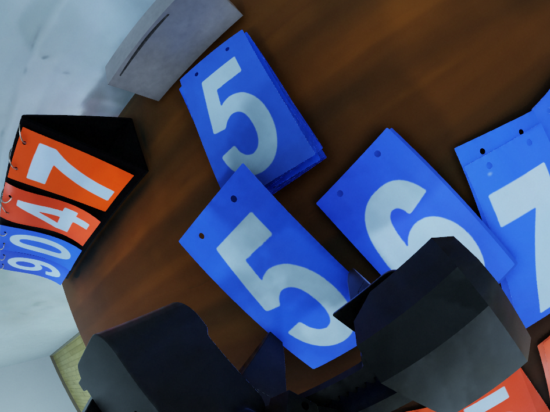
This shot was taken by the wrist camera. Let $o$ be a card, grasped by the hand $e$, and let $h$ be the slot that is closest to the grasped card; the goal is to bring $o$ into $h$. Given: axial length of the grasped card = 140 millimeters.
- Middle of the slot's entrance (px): (141, 45)
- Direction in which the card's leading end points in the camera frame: [-0.71, -0.70, 0.09]
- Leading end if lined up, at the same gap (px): (200, 202)
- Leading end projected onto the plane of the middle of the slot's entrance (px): (145, 51)
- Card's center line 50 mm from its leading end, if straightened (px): (239, 274)
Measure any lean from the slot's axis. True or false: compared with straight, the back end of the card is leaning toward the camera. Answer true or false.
false
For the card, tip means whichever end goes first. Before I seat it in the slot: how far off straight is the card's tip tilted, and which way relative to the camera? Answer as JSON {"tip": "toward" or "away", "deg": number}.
{"tip": "toward", "deg": 4}
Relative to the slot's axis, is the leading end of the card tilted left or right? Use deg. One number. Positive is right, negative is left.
-17
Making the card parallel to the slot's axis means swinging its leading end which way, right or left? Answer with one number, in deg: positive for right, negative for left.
+17
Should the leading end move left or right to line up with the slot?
Left
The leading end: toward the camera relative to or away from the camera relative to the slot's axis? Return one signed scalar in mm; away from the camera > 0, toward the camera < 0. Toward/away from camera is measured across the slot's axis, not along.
+9.2
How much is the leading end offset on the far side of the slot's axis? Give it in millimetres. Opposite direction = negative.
+9.2
